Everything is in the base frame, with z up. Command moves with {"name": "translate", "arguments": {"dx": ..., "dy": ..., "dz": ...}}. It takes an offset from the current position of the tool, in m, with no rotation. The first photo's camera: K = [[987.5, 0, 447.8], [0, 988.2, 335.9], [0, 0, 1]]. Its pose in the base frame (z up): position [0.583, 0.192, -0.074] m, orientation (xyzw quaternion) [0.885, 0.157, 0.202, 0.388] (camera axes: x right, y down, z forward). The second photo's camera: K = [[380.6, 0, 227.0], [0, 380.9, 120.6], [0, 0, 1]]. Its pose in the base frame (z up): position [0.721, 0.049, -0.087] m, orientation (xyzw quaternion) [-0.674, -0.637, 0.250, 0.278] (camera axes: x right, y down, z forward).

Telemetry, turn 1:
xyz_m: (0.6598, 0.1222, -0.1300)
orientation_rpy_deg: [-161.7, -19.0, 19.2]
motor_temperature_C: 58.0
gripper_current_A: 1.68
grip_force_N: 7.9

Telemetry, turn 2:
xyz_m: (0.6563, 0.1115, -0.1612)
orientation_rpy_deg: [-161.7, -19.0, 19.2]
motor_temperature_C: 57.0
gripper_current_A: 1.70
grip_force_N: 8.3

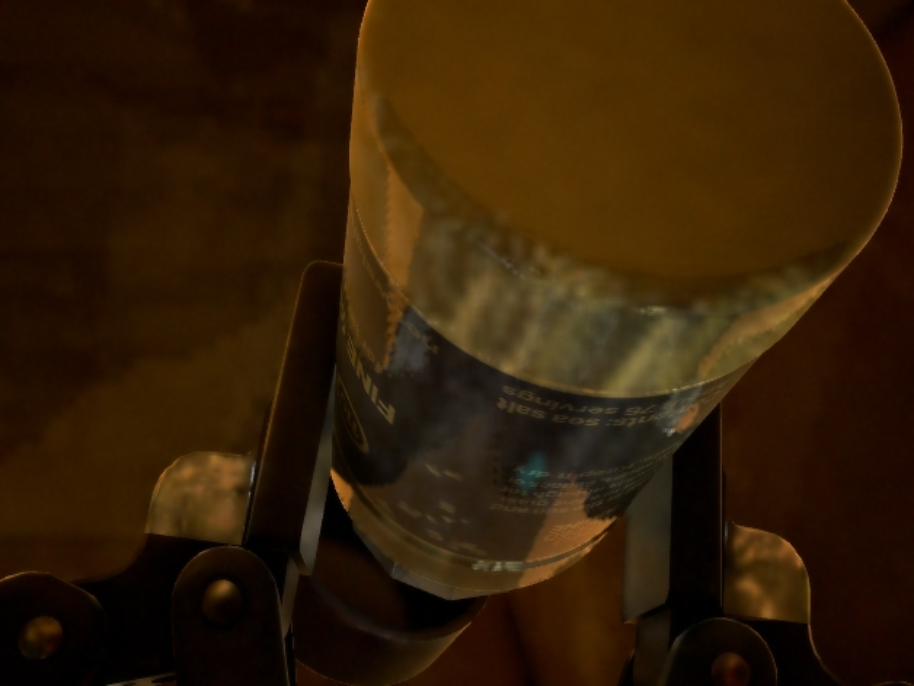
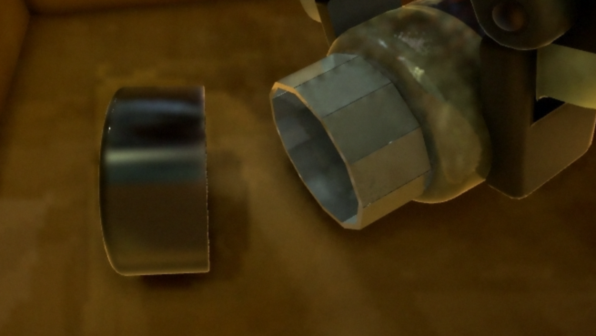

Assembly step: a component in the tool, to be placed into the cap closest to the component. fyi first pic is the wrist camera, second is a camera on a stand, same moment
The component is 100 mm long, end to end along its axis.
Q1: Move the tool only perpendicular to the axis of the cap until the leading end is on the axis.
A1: {"name": "translate", "arguments": {"dx": 0.0001, "dy": 0.0000, "dz": -0.0061}}

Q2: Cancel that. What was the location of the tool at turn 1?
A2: (0.6598, 0.1222, -0.1300)

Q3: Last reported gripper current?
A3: 1.70 A

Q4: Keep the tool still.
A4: {"name": "translate", "arguments": {"dx": 0.0000, "dy": 0.0000, "dz": 0.0000}}
